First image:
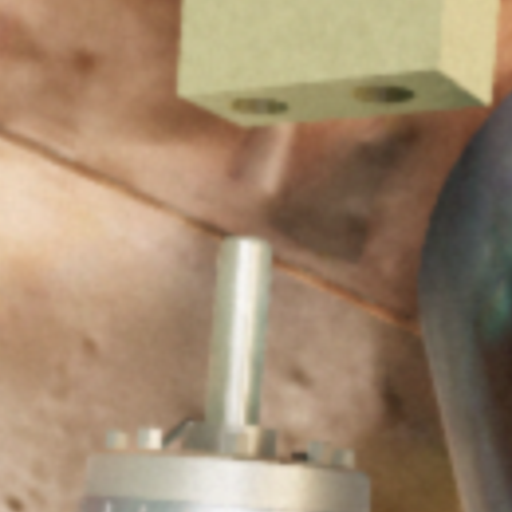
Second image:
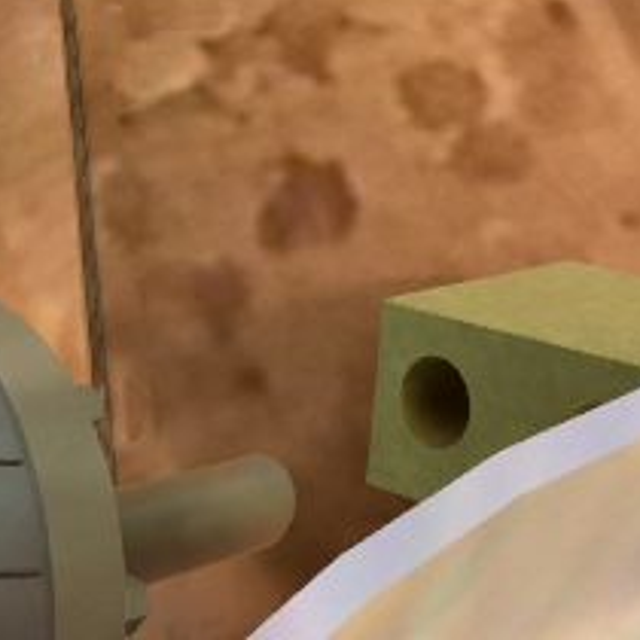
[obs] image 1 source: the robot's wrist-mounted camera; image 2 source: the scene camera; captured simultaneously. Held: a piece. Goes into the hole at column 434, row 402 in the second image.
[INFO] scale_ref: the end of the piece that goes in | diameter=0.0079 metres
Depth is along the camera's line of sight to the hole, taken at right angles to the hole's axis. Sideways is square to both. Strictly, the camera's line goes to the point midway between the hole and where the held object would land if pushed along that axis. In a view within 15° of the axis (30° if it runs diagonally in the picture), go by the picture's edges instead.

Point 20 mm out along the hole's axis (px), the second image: [290, 447]
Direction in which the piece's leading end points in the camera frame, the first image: [0.08, -1.00, 0.01]
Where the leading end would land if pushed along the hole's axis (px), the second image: [401, 451]
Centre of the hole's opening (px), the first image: [257, 106]
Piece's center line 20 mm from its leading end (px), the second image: [85, 548]
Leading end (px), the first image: [246, 241]
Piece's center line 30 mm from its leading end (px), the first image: [230, 440]
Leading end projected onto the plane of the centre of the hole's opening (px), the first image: [254, 118]
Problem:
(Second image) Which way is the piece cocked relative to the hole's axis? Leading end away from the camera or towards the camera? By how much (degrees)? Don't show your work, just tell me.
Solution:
Away, 3°
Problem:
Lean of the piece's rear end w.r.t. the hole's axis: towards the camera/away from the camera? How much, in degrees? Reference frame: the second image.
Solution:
Towards, 3°
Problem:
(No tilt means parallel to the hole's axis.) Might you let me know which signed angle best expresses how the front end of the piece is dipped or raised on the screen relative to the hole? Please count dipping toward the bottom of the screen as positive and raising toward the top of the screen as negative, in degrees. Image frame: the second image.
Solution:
+3°
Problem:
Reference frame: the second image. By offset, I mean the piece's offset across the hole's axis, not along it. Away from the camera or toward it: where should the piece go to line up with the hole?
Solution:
Toward it
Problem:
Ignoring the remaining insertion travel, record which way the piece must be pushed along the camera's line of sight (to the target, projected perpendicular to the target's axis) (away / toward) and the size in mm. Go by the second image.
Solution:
Toward, 6 mm
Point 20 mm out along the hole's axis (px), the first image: [247, 246]
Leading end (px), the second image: [267, 498]
